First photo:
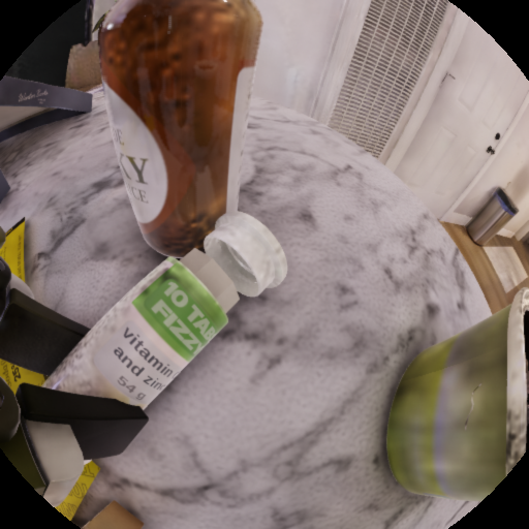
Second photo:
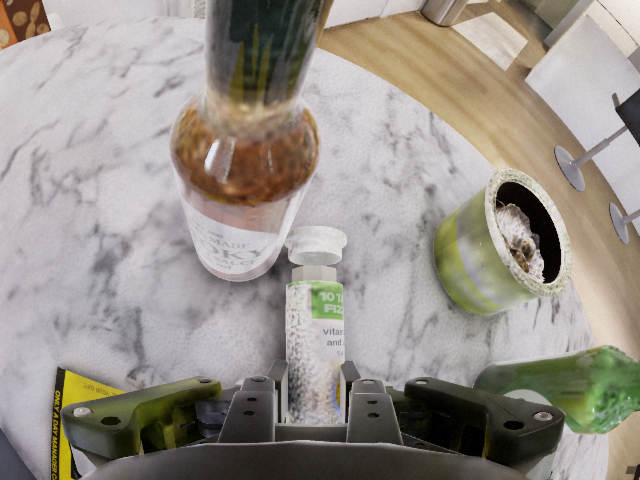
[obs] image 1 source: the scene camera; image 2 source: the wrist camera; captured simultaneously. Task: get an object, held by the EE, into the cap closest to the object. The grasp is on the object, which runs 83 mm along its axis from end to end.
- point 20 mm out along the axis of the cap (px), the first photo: [189, 305]
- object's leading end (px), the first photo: [214, 275]
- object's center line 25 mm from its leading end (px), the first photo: [160, 326]
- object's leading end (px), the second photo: [314, 270]
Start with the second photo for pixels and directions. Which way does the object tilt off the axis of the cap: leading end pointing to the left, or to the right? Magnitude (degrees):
0°
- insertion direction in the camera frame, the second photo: [0.00, -0.94, 0.35]
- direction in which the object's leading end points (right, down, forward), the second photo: [-0.01, -0.94, 0.33]
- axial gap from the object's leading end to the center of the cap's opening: 7.0 mm
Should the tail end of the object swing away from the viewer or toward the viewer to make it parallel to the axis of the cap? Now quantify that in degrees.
1° toward
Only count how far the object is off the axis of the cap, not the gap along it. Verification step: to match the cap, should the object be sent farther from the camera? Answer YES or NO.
YES
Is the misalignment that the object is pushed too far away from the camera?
No
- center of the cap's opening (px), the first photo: [229, 268]
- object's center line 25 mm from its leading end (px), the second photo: [314, 318]
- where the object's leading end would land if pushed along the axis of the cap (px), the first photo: [228, 263]
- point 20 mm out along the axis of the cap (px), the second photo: [315, 296]
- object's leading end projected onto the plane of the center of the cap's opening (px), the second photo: [314, 257]
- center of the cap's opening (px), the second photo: [315, 259]
